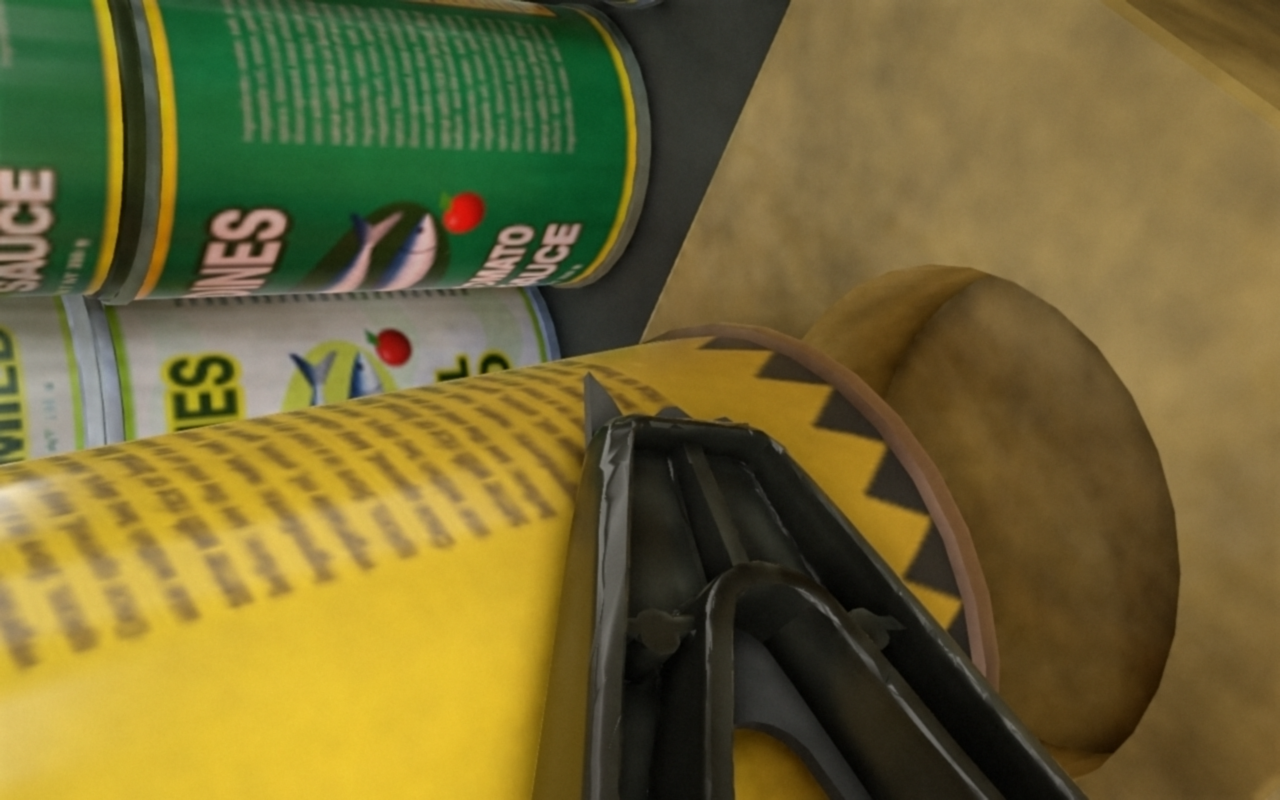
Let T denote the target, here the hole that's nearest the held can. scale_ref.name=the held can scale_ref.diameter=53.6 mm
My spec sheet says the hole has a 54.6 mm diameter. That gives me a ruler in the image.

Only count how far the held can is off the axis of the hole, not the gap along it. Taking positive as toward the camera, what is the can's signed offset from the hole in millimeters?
-3.3 mm
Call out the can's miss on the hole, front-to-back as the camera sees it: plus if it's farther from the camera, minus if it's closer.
+3.3 mm
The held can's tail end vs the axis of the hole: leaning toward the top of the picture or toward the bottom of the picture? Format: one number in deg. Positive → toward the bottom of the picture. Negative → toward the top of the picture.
6
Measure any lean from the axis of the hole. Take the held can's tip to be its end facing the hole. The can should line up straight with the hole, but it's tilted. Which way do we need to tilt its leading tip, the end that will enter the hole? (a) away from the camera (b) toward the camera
b
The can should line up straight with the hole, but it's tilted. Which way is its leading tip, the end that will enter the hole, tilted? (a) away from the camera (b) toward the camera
a
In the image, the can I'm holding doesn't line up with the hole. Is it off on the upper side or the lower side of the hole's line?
lower
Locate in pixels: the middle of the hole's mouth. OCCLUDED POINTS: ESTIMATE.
(934, 531)
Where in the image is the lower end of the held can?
(754, 604)
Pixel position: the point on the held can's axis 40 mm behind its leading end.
(385, 750)
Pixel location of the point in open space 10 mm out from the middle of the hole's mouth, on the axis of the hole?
(865, 546)
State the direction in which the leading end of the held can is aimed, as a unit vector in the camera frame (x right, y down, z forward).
[0.74, -0.17, 0.65]
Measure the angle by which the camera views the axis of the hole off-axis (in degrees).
43°
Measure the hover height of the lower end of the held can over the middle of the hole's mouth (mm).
22.6 mm
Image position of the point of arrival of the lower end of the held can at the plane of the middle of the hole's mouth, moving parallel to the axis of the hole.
(918, 566)
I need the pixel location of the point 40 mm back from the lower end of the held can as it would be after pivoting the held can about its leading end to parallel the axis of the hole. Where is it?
(356, 695)
